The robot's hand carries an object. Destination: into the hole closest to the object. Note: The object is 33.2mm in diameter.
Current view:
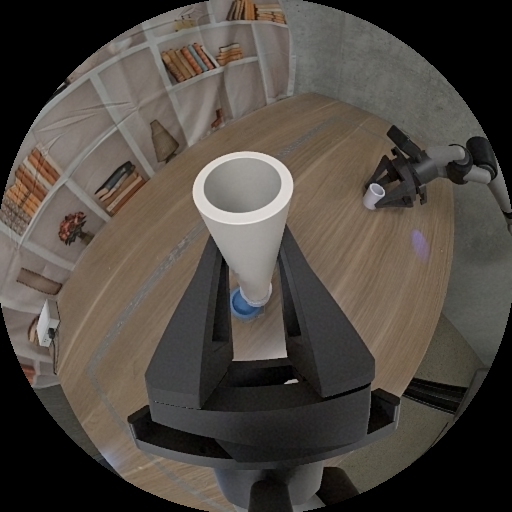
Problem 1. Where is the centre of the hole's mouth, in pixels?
[245, 301]

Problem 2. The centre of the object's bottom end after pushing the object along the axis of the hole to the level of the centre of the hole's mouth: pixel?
[256, 294]

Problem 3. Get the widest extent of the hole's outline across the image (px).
27

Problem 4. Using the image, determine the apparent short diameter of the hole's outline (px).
26

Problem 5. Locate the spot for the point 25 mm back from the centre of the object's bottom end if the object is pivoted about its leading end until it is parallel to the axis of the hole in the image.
[254, 289]

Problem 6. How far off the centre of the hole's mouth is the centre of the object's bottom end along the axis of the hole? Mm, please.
Hard to tell from nearly end-on: roughly 0 to 7 mm. A side view would help.

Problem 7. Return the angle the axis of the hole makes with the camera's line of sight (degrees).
12

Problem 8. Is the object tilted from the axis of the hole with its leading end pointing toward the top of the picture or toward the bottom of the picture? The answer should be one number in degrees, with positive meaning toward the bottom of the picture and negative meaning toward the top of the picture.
-2

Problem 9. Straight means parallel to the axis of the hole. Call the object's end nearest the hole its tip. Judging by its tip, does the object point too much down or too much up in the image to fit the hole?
up

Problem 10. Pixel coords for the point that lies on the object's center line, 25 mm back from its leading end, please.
[256, 290]

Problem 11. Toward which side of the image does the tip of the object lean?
Left

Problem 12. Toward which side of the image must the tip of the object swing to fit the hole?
Right

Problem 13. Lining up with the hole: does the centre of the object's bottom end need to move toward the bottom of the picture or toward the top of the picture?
Down

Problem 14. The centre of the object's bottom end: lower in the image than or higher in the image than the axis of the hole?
Higher

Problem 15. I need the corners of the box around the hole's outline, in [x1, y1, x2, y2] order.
[232, 288, 258, 314]

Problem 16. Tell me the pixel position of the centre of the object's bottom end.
[256, 293]
